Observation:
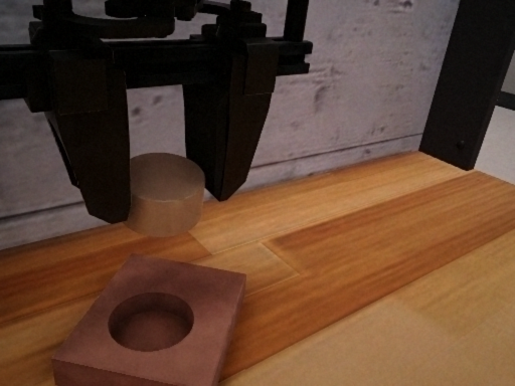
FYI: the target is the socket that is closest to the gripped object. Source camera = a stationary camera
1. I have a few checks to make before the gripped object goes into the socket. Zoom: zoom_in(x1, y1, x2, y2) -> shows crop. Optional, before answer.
zoom_in(0, 80, 300, 380)
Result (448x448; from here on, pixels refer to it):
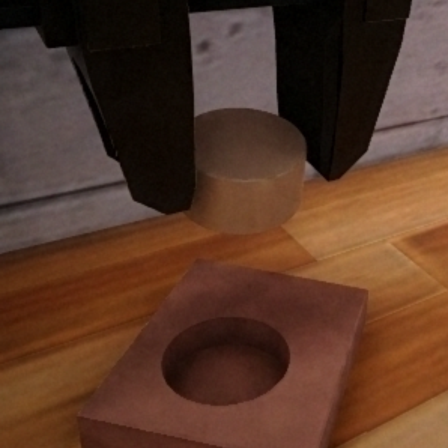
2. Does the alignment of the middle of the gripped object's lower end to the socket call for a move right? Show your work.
Bottom at (240, 194), socket at (227, 357)
Gap along the axis ≈ 32.2 mm
Pushed straight in, it lands at (239, 310)
Its miss has a component of 12.7 px right
Scale that way ≈ 4.44 px/mm
Offset = 12.7 / 4.44 = 2.9 mm
So: No
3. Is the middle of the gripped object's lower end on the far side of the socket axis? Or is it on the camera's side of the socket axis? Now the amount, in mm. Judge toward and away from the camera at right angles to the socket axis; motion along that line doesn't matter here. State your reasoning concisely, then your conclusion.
Bottom at (240, 194), socket at (227, 357)
Gap along the axis ≈ 32.2 mm
Pushed straight in, it lands at (239, 310)
Its miss has a component of 46.0 px away from the camera
Scale that way ≈ 2.9 px/mm
Offset = 46.0 / 2.9 = 15.9 mm
So: Far side, 15.9 mm
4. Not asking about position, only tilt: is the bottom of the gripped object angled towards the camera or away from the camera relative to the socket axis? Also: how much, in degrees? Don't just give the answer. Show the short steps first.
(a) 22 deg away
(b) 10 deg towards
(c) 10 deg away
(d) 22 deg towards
If it were straight, the gripped object would be seen about 61° from end-on
It's seen about 51° from end-on
Its top leans 61 - 51 = 10° towards the camera, so its bottom points away from the camera
So: c
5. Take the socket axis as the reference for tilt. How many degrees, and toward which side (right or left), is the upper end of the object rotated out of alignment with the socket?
2° to the right
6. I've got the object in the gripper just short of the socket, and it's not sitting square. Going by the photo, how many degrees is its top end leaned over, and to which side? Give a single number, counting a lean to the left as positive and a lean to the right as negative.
-2°
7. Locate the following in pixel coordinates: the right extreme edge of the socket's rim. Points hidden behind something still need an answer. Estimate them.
(290, 353)
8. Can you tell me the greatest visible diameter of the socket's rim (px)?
129 px
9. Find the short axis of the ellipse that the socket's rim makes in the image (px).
88 px
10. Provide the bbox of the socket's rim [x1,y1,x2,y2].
[161, 316, 289, 405]
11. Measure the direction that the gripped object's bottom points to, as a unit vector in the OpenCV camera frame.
[-0.16, 0.80, 0.58]
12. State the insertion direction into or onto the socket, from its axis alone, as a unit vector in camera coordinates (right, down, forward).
[-0.10, 0.89, 0.45]
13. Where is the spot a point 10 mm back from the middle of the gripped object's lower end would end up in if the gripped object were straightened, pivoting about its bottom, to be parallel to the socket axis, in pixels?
(240, 154)
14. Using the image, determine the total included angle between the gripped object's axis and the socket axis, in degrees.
10 deg
